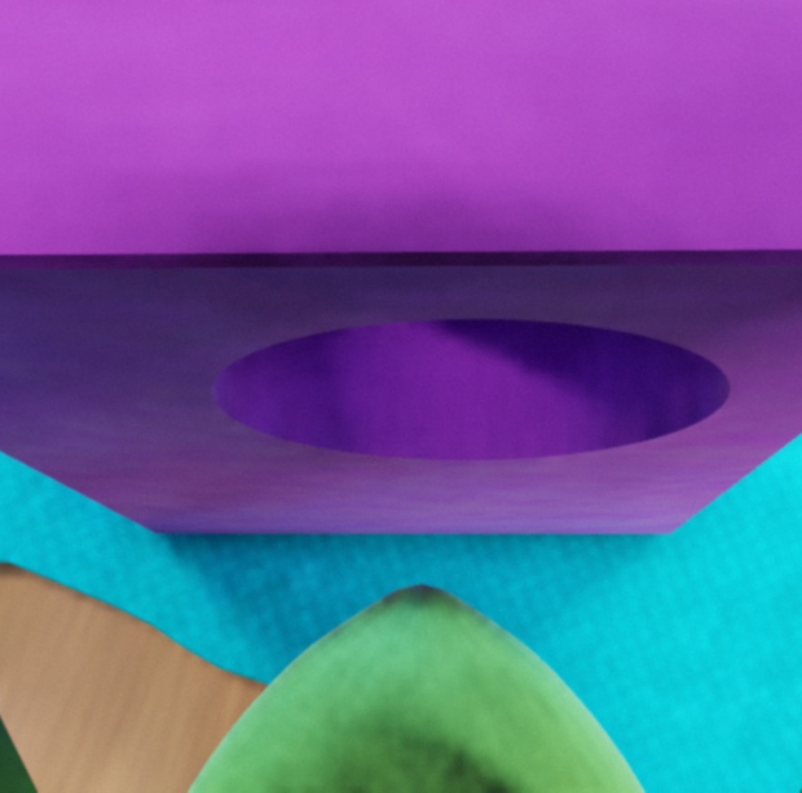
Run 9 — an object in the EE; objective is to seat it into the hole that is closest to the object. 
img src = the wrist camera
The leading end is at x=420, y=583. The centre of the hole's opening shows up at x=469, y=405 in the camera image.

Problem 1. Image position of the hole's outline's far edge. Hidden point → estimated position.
x=464, y=460

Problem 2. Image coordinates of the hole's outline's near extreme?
x=475, y=318

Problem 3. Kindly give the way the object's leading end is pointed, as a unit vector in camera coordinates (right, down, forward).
[0.01, -1.00, 0.08]

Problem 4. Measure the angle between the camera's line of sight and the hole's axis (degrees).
74.6

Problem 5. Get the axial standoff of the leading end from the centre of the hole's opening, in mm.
15

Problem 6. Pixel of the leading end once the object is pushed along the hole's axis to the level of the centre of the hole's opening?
x=422, y=392

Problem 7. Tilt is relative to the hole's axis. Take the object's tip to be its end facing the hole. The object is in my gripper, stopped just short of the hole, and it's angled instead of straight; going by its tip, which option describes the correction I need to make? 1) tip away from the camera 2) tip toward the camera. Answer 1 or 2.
1

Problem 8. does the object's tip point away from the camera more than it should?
no

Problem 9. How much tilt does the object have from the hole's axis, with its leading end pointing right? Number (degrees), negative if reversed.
+0.3

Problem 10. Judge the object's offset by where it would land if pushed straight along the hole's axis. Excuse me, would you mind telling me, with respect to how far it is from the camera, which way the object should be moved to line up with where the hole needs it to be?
Farther from the camera

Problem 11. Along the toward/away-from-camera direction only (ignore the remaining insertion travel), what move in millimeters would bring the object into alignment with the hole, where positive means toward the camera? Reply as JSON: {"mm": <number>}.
{"mm": -4}
